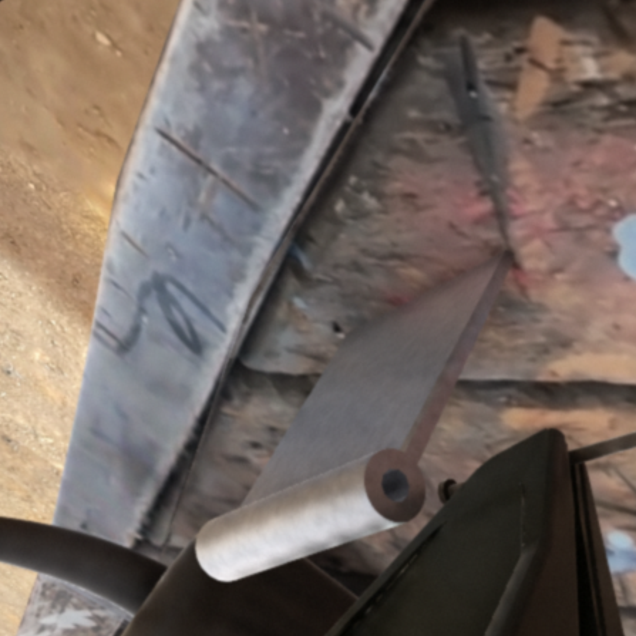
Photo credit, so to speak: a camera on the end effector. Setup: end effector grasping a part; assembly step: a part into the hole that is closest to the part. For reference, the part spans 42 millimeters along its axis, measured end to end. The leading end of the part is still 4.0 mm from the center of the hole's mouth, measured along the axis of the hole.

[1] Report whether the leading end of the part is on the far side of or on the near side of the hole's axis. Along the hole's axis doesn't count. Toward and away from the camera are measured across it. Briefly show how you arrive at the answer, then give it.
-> Leading end at (446, 493), hole at (395, 485)
Gap along the axis ≈ 4.0 mm
Pushed straight in, it lands at (429, 500)
Its miss has a component of 26.8 px to the far side
Scale that way ≈ 5.48 px/mm
Offset = 26.8 / 5.48 = 4.9 mm
So: far side
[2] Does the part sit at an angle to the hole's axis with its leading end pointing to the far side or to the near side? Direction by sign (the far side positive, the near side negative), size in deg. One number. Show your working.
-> Leading end at (446, 493)
30 mm back along its center line: (626, 442)
If it were straight, that would be at (599, 440)
The difference has a component of 27.9 px to the far side
At about 5.16 px/mm, that's 27.9 / 5.16 = 5.4 mm
Its back end leans asin(5.4 / 30) = 10° that way, so its leading end points to the near side
So: -10
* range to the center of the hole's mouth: 16.7 cm
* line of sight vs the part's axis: 52°
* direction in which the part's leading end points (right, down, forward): [-0.80, 0.26, 0.53]
